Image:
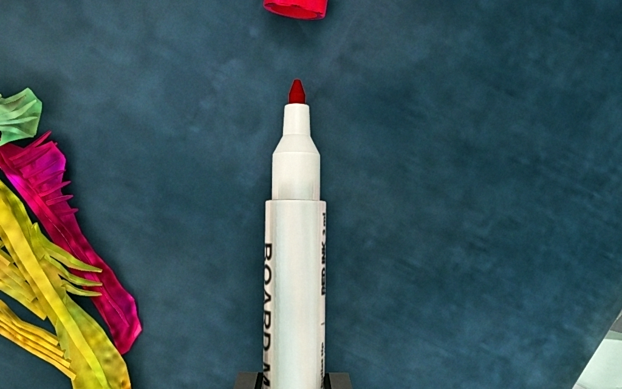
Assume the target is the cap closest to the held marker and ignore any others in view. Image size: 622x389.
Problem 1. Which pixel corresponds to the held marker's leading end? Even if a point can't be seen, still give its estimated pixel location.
(297, 79)
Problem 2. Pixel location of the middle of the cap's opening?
(294, 11)
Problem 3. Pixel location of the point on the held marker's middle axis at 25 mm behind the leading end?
(296, 174)
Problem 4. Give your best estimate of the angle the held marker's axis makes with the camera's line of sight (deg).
75
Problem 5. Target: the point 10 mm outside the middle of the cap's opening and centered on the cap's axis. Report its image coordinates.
(288, 48)
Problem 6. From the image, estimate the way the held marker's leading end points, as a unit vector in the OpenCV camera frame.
[0.01, -1.00, 0.07]
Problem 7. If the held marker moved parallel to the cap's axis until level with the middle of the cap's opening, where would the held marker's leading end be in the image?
(308, 8)
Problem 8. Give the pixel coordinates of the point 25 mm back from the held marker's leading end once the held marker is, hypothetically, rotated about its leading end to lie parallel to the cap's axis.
(282, 173)
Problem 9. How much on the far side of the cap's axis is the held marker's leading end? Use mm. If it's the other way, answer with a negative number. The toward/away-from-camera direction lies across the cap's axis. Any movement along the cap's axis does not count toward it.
-7.1
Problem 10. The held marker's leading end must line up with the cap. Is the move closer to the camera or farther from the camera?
farther
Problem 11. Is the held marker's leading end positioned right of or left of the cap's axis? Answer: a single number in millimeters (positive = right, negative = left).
3.6
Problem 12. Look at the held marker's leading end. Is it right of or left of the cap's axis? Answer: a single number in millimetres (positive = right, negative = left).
3.6
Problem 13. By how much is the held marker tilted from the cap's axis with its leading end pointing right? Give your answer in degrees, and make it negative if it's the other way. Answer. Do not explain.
-8
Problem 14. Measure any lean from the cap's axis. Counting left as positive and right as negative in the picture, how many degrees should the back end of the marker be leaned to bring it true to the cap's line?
8°
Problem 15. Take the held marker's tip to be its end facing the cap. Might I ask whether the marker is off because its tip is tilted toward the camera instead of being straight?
No
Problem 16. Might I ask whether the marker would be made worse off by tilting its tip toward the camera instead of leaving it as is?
No
